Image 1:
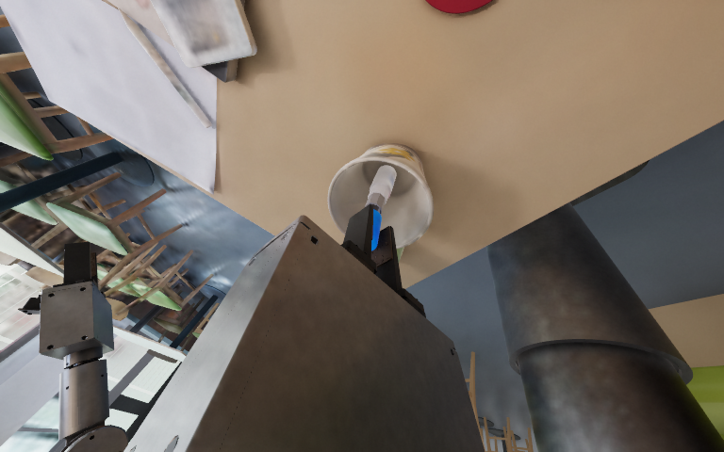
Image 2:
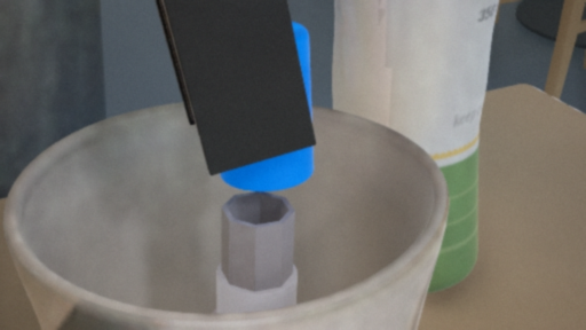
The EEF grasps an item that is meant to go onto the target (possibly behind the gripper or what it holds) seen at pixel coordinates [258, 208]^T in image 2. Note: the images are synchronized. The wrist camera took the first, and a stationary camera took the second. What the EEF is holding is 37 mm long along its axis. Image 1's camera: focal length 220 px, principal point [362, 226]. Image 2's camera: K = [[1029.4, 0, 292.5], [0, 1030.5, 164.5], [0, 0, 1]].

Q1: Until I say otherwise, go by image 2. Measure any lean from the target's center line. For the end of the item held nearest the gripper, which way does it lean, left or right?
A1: left

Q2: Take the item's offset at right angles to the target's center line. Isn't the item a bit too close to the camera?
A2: No

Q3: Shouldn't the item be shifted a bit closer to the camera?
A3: Yes

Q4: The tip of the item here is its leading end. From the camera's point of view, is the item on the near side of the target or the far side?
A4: The far side.

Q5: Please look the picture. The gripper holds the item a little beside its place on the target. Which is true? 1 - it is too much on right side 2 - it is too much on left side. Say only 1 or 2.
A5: 1

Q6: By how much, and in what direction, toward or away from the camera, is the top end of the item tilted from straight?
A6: 3° away from the camera

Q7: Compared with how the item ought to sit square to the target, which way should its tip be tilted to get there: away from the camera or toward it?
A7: Away from the camera
